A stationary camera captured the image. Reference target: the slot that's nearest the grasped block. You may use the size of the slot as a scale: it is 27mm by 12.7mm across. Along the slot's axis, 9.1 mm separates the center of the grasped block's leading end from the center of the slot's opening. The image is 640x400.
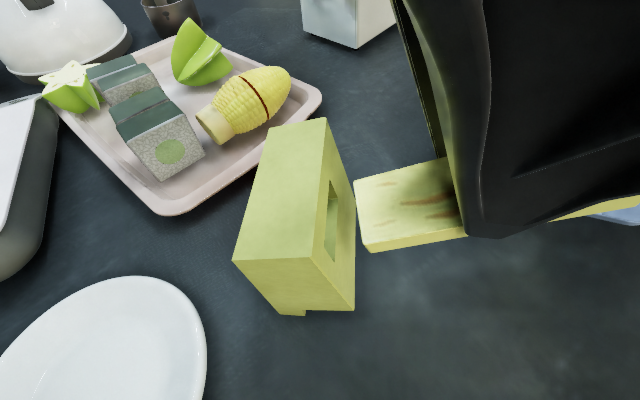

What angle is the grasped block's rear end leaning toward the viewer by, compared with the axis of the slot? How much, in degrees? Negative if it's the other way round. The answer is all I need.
0.4
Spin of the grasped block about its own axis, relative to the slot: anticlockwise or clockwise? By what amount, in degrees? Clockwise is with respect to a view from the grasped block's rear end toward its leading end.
8.2 deg anticlockwise
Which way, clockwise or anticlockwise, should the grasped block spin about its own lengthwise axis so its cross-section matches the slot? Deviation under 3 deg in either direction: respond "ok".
clockwise
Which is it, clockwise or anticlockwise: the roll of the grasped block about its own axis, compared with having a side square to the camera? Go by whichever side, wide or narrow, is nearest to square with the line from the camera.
clockwise
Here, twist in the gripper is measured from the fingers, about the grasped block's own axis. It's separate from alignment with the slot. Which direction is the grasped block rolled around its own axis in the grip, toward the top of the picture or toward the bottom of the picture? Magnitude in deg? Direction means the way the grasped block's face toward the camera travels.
7.6 deg down
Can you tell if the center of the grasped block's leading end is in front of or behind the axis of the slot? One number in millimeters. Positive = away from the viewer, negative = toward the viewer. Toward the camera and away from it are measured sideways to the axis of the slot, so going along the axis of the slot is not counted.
6.2
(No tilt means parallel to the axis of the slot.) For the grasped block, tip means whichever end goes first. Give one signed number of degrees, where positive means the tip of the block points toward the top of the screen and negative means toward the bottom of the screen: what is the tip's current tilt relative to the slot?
-7.5
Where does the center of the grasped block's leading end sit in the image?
(360, 216)
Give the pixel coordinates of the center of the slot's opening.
(331, 219)
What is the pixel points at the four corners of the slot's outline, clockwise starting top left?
(329, 178), (338, 198), (334, 263), (323, 247)
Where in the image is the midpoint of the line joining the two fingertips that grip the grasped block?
(467, 201)
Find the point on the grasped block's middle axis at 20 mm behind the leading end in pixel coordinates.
(417, 204)
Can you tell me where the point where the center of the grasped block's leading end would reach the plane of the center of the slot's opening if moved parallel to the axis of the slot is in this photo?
(336, 218)
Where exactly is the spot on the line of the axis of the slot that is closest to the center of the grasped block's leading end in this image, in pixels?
(357, 217)
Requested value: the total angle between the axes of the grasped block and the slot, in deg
7.5
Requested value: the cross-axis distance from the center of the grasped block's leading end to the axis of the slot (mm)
6.2
